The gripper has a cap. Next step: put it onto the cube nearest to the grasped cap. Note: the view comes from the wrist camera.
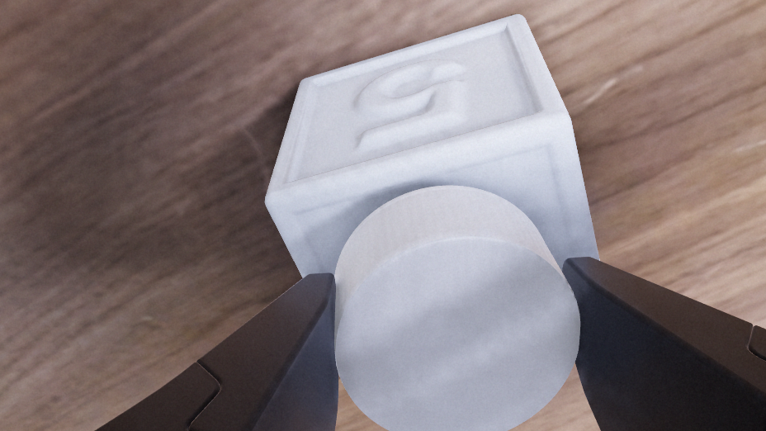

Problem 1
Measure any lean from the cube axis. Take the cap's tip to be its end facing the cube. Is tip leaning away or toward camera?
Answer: away
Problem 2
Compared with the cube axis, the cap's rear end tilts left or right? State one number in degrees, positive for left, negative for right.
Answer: -6
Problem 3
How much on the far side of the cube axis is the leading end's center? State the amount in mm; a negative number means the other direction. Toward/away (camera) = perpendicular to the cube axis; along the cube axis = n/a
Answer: -6
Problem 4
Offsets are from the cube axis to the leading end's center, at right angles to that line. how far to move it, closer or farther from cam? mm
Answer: farther, 6 mm
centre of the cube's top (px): x=452, y=278
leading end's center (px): x=443, y=285
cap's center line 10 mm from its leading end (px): x=452, y=318
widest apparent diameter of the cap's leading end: 218 px
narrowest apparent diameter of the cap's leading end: 187 px
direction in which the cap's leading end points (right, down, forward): [-0.09, -0.40, 0.91]
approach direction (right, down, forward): [-0.01, -0.55, 0.84]
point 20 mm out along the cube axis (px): x=460, y=358
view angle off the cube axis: 39°
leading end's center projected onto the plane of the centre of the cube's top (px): x=440, y=255
